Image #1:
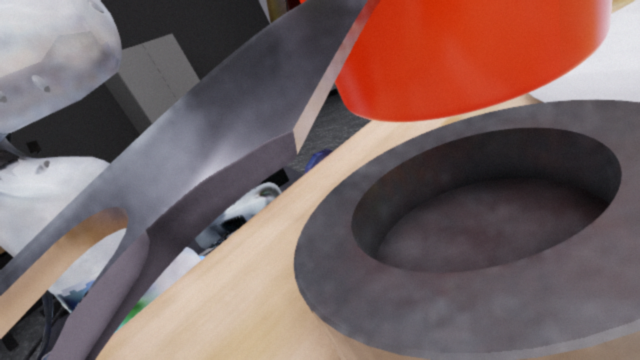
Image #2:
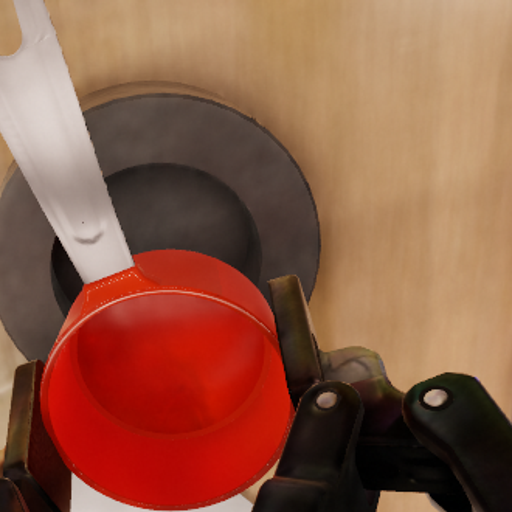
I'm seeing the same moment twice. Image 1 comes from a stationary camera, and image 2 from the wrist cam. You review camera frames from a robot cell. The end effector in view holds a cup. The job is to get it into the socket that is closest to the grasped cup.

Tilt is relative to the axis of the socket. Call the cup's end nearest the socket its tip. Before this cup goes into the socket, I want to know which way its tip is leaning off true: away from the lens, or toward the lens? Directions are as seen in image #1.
Away from the lens
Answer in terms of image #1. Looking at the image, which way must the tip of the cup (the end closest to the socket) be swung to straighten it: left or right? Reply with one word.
right
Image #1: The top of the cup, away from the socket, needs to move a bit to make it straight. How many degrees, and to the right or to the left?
4.9° to the left
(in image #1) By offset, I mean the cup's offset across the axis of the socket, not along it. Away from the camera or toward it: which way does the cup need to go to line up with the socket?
toward
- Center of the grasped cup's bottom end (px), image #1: (456, 63)
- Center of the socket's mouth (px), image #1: (462, 186)
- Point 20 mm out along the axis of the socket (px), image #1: (439, 118)
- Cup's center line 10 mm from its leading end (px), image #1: (448, 23)
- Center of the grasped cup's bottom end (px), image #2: (170, 351)
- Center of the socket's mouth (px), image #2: (157, 269)
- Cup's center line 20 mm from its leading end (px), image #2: (168, 385)
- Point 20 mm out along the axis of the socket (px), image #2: (166, 296)
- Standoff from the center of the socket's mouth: 29 mm
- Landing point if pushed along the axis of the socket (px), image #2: (157, 306)
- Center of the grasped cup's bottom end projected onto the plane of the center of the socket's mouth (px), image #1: (486, 161)
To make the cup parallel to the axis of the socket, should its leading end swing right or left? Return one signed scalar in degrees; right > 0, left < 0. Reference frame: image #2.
-7.6
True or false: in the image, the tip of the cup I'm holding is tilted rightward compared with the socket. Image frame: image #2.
True
